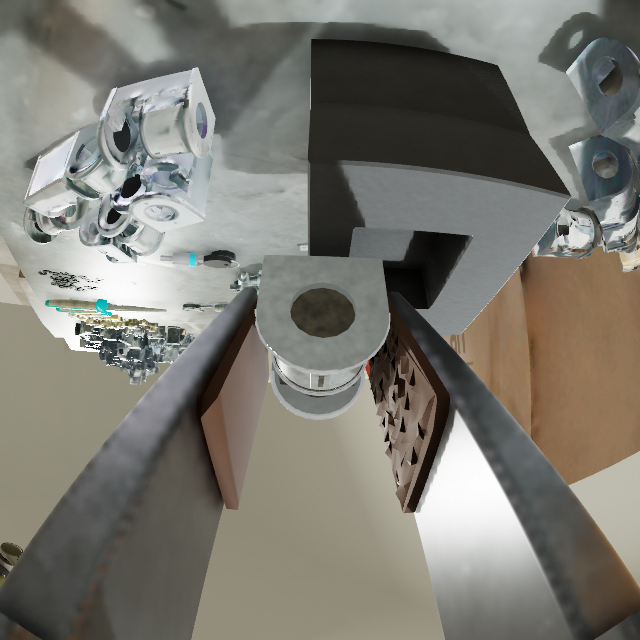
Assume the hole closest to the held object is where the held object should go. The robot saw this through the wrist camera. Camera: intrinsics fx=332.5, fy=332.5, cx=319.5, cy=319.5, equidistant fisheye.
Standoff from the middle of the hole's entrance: 9 mm
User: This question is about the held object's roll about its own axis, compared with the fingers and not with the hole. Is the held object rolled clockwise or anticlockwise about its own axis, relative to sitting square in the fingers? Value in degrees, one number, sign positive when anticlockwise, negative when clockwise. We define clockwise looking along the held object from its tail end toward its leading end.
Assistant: 0
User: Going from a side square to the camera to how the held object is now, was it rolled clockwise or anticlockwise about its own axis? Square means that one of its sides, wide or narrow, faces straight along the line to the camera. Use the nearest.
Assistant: Clockwise
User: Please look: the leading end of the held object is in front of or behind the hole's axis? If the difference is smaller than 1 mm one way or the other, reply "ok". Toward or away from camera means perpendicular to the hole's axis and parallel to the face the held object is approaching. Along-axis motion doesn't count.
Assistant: In front
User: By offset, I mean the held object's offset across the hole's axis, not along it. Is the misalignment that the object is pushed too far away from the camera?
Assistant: No
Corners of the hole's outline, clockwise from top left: [353, 226], [474, 236], [430, 309], [340, 307]
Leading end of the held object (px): [320, 301]
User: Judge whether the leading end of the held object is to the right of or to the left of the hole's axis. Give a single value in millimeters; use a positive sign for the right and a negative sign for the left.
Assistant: -24
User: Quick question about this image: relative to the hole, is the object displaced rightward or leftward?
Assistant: It's displaced leftward.
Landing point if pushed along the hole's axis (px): [320, 273]
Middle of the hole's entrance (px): [399, 275]
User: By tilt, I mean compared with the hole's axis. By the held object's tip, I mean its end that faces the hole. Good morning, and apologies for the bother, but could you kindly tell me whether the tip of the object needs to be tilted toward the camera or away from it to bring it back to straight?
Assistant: Toward
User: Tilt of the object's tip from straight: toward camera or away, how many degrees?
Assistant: Away, 5°
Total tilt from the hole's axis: 5 deg
